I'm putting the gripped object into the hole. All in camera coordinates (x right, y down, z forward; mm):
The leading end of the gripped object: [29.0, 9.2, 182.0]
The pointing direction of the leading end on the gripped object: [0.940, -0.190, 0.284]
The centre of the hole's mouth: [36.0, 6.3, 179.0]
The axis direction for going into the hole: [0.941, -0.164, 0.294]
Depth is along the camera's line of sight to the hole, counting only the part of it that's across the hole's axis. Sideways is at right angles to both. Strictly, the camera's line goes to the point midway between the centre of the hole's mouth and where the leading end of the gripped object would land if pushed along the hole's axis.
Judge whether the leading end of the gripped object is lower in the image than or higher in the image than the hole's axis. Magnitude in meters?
Lower, 0.0012 m

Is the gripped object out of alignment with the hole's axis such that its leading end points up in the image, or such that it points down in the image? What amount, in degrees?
Up, 1.4 deg

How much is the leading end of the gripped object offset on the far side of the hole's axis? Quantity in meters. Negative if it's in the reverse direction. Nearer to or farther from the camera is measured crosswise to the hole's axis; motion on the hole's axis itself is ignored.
0.0051

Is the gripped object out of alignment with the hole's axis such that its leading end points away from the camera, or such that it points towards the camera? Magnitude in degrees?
Towards, 0.7 deg
